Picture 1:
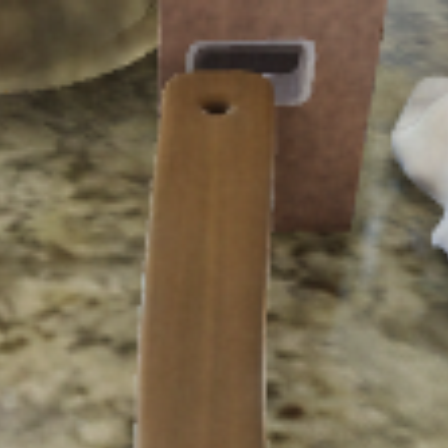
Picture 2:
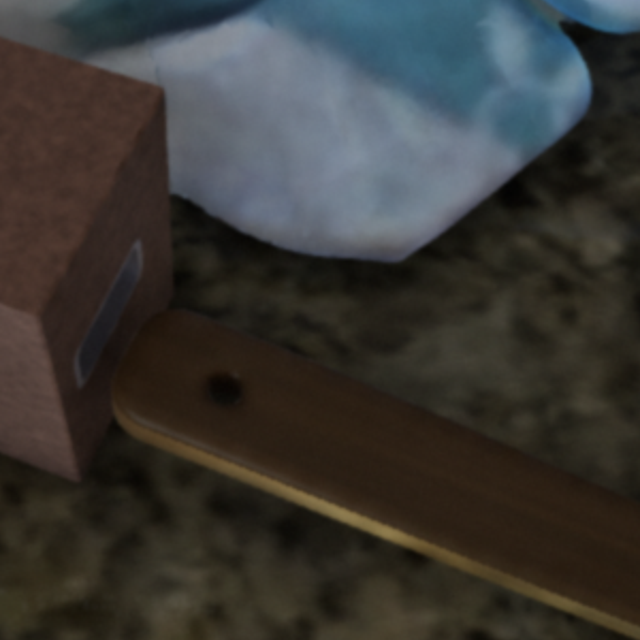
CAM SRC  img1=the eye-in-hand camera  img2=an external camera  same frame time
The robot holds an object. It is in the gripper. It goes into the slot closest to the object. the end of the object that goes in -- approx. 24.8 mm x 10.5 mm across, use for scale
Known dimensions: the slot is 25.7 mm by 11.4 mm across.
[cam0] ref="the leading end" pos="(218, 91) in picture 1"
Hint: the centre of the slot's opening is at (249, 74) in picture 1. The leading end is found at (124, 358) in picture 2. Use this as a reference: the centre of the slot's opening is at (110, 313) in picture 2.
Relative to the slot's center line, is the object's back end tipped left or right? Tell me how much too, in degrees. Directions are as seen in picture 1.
left, 1 deg
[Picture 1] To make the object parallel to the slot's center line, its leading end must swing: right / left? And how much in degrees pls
left, 1 deg
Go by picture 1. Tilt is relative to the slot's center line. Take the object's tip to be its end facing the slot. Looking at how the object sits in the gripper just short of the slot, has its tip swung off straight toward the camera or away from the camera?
Its tip has swung 4° toward the camera.
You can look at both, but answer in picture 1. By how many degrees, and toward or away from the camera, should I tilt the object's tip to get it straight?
4 degrees, away from the camera.
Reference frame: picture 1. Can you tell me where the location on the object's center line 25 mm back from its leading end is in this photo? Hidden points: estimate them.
(216, 145)
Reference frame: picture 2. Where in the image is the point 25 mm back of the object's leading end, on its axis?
(252, 411)
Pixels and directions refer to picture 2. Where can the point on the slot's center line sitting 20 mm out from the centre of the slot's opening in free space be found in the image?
(210, 349)
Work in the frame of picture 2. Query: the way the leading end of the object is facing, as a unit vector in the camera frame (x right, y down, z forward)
[-0.92, -0.37, 0.13]
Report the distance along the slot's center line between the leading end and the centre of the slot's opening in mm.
6.0 mm
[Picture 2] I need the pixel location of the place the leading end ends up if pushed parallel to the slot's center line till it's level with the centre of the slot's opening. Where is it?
(94, 347)
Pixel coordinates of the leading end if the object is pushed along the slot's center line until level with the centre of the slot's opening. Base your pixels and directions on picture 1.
(218, 81)
